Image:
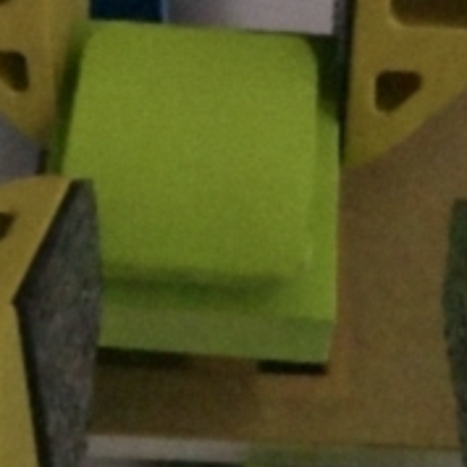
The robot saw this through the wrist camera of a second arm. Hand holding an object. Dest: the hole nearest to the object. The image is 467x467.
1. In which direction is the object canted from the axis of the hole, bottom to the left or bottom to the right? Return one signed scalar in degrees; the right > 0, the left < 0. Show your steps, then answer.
Bottom at [199, 213]
20 mm back along its center line: [192, 153]
If it were straight, that would be at [191, 165]
The difference has a component of 0.1 px to the left
At about 9.19 px/mm, that's 0.1 / 9.19 = 0.0 mm
Its top leans asin(0.0 / 20) = 0° that way
Final answer: 0

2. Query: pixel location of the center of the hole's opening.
[204, 233]

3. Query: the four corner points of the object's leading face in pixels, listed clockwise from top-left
[91, 85], [331, 100], [326, 364], [50, 342]

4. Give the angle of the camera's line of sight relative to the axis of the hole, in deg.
13°

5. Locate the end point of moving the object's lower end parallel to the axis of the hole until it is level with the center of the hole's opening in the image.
[203, 233]

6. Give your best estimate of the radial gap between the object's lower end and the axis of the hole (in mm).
0.1 mm
